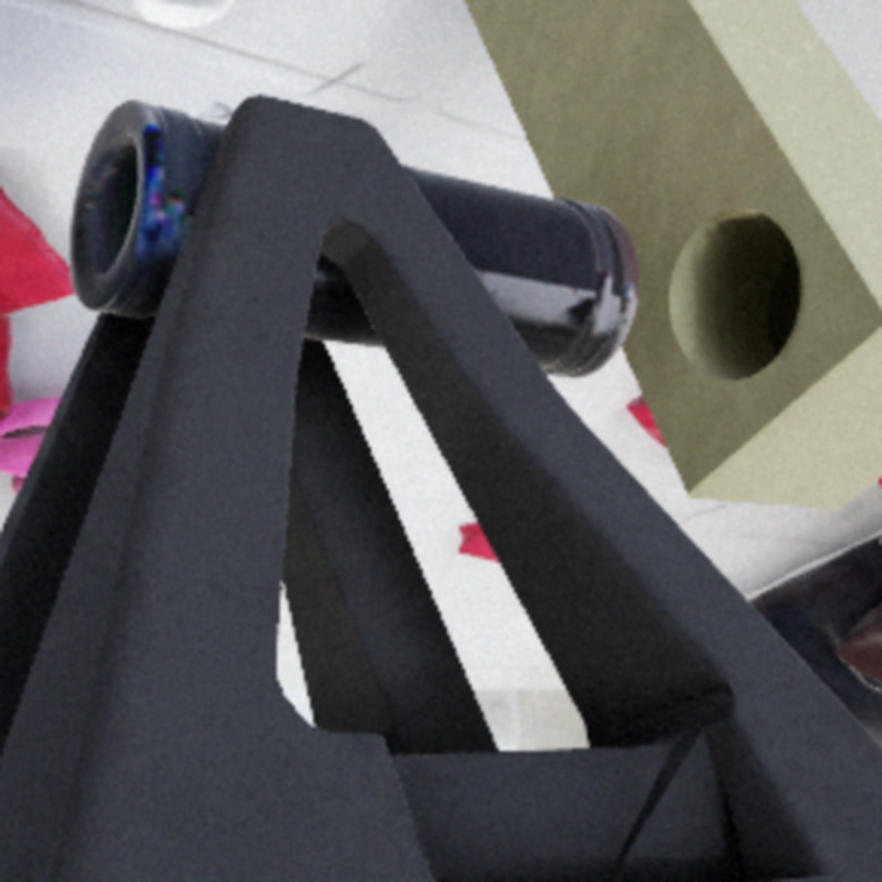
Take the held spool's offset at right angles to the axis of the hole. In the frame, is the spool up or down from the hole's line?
It's down from the line in the frame.
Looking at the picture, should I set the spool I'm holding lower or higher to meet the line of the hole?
higher
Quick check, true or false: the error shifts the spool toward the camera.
False
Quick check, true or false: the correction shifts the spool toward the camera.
True
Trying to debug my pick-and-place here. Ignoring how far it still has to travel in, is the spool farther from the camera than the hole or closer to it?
Farther
